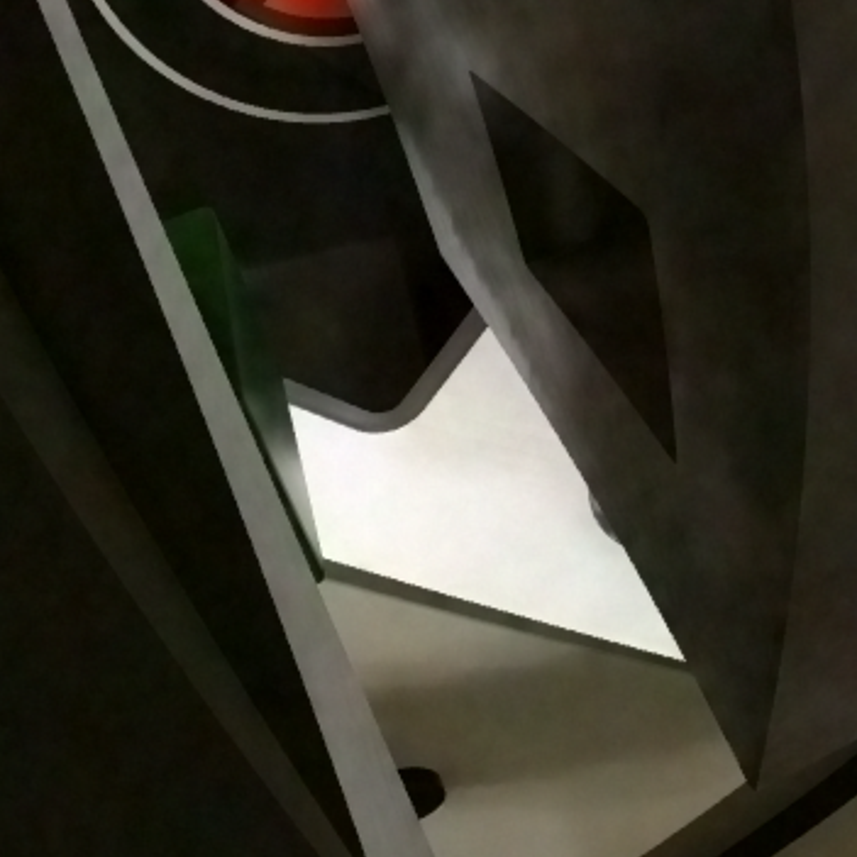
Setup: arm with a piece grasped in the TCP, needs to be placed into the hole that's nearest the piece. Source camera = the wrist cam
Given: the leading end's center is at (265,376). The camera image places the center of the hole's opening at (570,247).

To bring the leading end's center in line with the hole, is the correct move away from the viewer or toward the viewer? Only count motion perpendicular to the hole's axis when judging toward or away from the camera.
Toward

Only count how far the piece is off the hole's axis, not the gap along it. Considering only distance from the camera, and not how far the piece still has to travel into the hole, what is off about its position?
It is too far from the camera

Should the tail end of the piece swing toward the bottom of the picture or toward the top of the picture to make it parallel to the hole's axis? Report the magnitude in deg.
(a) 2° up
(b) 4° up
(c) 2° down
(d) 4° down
d

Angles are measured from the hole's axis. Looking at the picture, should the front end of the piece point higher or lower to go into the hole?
higher

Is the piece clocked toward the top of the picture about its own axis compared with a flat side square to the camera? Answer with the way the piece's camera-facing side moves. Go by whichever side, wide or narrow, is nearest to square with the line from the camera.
No

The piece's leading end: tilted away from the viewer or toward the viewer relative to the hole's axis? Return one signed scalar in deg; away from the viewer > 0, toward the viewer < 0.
1

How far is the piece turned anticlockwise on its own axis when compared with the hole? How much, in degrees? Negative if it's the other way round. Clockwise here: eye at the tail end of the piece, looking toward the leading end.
0
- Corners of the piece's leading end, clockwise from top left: (210,200), (281,368), (330,584), (239,389)
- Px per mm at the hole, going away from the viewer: 2.6
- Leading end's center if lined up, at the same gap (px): (256,378)
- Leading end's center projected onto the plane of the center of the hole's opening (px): (553,256)
